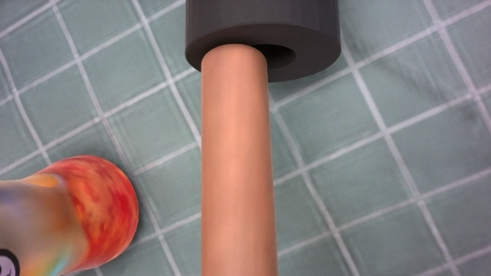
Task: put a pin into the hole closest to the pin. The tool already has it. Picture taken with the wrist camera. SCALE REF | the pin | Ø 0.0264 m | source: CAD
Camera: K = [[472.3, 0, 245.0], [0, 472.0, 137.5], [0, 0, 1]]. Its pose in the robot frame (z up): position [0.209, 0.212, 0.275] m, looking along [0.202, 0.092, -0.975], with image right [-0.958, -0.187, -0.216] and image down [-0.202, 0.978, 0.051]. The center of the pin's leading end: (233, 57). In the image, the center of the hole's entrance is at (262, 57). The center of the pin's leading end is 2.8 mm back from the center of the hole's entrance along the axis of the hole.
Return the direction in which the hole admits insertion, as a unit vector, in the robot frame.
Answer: [0.26, -0.93, -0.26]

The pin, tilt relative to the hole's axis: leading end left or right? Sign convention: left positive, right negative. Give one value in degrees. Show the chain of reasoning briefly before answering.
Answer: Leading end at (233, 57)
50 mm back along its center line: (237, 176)
If it were straight, that would be at (235, 180)
The difference has a component of 2.7 px right
At about 2.67 px/mm, that's 2.7 / 2.67 = 1.0 mm
Its back end leans asin(1.0 / 50) = 1° that way, so its leading end points left
Final answer: +1

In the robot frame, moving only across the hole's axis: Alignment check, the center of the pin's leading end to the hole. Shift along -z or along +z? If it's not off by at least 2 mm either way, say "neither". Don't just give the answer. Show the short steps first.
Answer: Move right ≈ 11.9 mm, along [-0.96, -0.20, -0.21]
Move farther from the camera ≈ 7.4 mm, along [0.14, 0.30, -0.94]
z: 11.9 × -0.21 + 7.4 × -0.94 = -9.5 mm
Final answer: -z

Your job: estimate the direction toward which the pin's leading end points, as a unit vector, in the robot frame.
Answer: [0.29, -0.87, -0.39]

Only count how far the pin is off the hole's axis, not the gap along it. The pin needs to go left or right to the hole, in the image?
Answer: Right

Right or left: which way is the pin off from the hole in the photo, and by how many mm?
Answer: Left, 11.9 mm

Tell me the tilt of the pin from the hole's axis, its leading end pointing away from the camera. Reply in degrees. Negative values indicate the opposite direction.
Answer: +8

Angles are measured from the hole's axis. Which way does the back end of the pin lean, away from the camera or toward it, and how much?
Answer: Toward the camera, 8 degrees.

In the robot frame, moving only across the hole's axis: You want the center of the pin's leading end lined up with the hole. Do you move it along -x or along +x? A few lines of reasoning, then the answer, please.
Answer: Move right ≈ 11.9 mm, along [-0.96, -0.20, -0.21]
Move farther from the camera ≈ 7.4 mm, along [0.14, 0.30, -0.94]
x: 11.9 × -0.96 + 7.4 × 0.14 = -10.4 mm
Final answer: -x

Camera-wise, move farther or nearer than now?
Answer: Farther

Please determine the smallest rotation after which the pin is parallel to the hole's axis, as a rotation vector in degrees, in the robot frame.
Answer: [-8, -1, -3]

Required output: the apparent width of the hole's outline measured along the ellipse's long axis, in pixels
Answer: 67

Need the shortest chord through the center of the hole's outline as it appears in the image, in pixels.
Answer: 26

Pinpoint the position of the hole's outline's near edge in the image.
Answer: (263, 44)

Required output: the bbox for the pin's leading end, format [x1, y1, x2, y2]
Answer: [203, 41, 264, 72]

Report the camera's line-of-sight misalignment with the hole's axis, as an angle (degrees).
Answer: 68

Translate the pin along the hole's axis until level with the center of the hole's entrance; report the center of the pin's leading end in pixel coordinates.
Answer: (233, 51)

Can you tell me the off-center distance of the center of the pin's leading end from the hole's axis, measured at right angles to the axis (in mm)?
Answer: 14.0
